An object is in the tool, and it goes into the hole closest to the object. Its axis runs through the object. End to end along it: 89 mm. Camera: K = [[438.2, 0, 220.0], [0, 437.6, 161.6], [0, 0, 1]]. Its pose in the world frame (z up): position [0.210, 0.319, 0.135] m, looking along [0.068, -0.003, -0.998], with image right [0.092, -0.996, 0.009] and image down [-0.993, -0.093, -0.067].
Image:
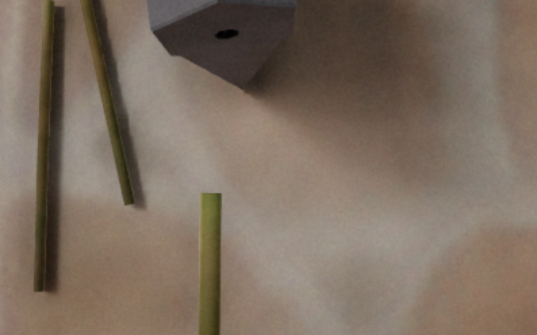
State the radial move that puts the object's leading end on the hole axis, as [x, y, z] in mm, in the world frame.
[1.5, -6.8, -4.8]
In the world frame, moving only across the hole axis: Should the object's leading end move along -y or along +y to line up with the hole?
-y
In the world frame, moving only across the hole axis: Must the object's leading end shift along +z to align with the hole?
no
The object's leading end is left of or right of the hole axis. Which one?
left
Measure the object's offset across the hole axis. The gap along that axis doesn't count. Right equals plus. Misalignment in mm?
-6.8 mm
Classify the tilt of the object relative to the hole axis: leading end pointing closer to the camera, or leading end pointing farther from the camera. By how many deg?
1° farther
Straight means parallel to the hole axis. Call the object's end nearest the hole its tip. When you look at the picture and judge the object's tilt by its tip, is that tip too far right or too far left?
The tip is too far right.
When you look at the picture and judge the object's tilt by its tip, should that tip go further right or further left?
The tip should go further left.
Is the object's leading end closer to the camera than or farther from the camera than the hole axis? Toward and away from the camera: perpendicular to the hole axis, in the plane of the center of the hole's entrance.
closer
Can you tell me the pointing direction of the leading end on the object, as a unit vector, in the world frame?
[1.00, 0.08, -0.01]
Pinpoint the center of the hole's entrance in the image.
(227, 34)
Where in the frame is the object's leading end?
(210, 193)
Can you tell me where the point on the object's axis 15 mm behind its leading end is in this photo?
(209, 277)
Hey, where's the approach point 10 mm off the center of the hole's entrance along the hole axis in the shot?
(233, 83)
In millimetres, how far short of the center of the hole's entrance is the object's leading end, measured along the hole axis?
30.5 mm
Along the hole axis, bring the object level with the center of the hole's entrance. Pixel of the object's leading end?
(190, 29)
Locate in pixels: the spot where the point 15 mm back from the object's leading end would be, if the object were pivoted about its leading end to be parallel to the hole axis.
(221, 276)
